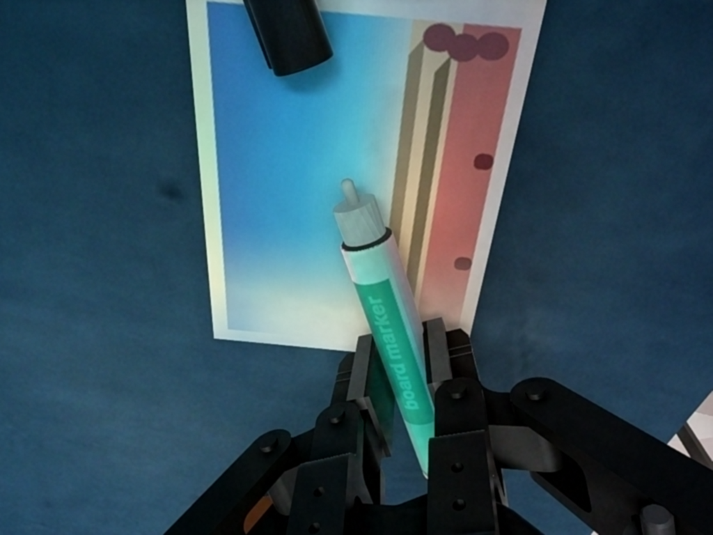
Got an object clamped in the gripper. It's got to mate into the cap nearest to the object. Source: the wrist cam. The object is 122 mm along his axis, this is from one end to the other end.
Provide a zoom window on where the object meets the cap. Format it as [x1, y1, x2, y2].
[150, 0, 560, 410]
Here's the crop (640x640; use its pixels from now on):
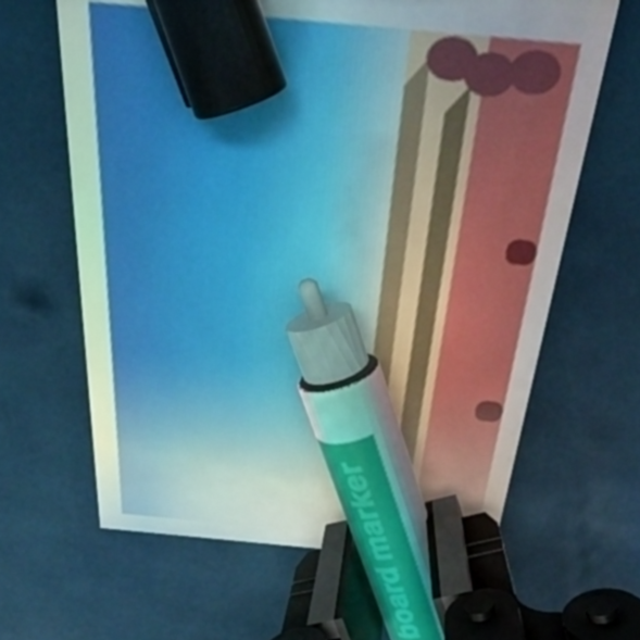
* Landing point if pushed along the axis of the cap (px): (245, 107)
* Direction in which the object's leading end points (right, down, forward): [-0.31, -0.86, -0.41]
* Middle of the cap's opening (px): (242, 103)
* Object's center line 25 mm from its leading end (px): (347, 400)

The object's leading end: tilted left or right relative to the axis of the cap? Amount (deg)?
0.3° right

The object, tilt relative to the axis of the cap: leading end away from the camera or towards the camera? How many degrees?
4.0° away

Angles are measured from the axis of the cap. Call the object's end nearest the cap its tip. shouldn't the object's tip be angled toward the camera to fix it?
yes

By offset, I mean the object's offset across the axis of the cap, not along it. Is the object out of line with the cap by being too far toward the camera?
Yes

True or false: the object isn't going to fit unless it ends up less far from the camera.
False
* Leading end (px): (305, 278)
